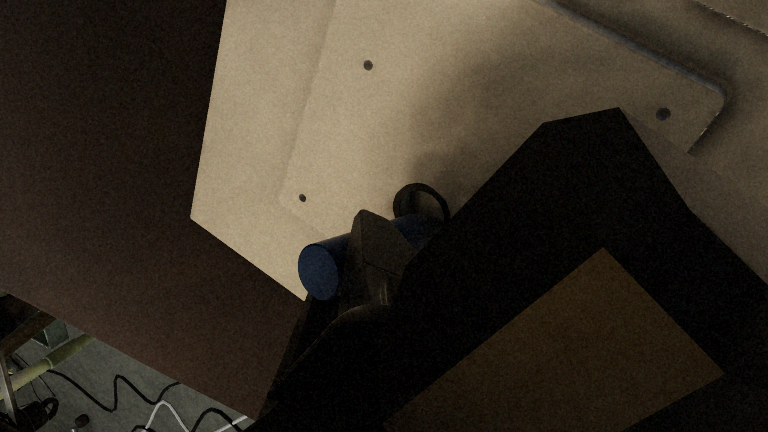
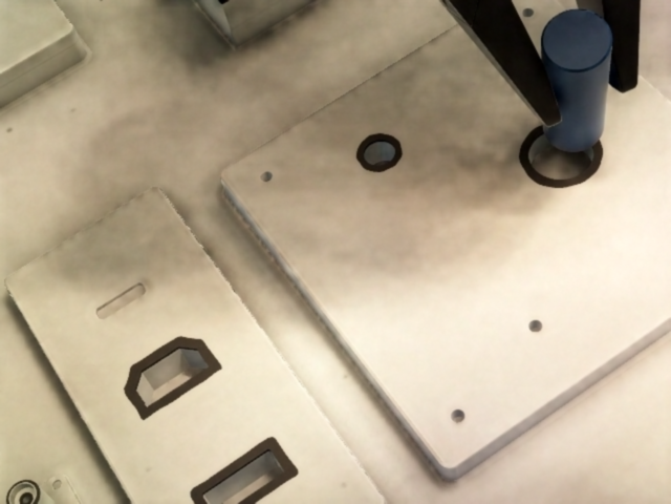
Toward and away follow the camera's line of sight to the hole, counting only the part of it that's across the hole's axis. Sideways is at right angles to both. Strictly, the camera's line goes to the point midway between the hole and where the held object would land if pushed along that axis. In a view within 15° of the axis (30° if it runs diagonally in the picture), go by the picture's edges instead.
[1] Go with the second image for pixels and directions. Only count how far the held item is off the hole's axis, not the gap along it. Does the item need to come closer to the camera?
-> Yes.
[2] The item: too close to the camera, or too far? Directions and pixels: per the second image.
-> Too far
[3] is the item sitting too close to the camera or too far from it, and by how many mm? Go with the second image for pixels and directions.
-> too far from the camera, 6 mm
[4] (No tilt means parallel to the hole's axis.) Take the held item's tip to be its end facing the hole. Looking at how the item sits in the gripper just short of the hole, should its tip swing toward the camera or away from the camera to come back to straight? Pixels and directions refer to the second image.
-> Its tip should swing 14° toward the camera.
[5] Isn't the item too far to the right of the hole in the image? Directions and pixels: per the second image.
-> Yes
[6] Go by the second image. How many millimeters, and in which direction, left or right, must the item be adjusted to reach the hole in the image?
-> 3 mm, left
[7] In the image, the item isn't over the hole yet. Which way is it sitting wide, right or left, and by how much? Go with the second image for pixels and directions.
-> Right, 3 mm
